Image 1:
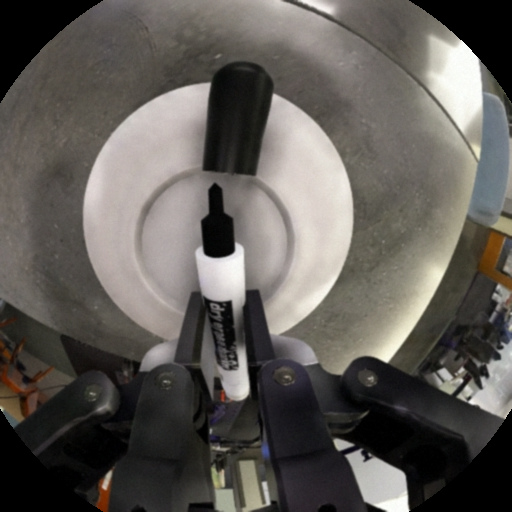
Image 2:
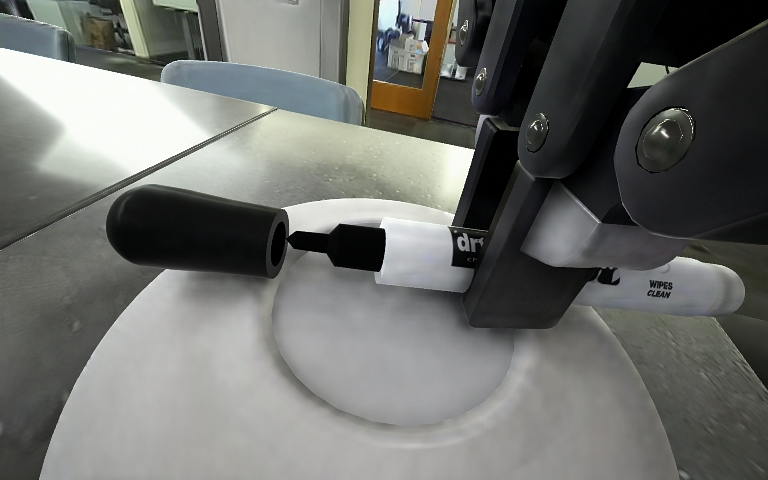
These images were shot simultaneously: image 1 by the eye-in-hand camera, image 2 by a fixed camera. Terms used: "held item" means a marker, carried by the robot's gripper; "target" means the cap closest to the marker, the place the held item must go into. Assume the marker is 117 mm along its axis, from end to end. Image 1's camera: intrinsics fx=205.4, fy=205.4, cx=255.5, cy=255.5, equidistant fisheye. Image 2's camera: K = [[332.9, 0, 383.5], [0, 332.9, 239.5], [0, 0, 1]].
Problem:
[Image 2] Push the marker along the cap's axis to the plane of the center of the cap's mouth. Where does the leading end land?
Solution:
[271, 236]
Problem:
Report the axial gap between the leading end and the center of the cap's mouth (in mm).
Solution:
3.0
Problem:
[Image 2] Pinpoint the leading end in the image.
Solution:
[285, 238]
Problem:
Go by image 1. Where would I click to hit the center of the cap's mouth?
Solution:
[229, 173]
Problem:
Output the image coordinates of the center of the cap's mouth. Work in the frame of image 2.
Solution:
[278, 243]
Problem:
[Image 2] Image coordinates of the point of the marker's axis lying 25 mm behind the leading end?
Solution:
[397, 252]
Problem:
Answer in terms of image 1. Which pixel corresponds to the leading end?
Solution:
[214, 182]
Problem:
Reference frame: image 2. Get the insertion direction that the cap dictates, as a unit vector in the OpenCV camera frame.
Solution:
[-0.99, -0.15, -0.02]
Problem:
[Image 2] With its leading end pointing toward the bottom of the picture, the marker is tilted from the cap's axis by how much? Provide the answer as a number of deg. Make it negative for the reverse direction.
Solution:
2
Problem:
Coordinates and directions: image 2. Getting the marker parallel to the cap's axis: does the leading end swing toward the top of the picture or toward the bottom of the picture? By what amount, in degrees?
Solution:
2° up
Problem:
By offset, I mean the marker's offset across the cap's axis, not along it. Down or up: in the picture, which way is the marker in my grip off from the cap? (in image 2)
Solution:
up
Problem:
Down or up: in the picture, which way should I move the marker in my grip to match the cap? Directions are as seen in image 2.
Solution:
down
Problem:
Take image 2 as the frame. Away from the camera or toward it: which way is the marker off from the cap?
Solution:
toward
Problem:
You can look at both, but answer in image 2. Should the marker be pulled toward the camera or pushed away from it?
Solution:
pushed
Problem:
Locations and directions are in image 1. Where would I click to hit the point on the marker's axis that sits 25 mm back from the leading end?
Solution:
[220, 261]
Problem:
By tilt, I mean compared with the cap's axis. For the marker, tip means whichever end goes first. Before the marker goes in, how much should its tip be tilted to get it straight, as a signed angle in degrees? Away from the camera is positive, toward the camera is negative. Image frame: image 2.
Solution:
+9°
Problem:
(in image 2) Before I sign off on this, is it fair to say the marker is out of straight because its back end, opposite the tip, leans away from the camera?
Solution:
Yes
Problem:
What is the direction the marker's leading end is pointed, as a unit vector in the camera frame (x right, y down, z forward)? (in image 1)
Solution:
[0.00, -0.89, -0.46]
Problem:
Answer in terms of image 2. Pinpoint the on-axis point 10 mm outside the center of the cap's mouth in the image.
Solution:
[321, 250]
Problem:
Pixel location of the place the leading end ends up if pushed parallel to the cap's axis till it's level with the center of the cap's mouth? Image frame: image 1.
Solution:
[216, 171]
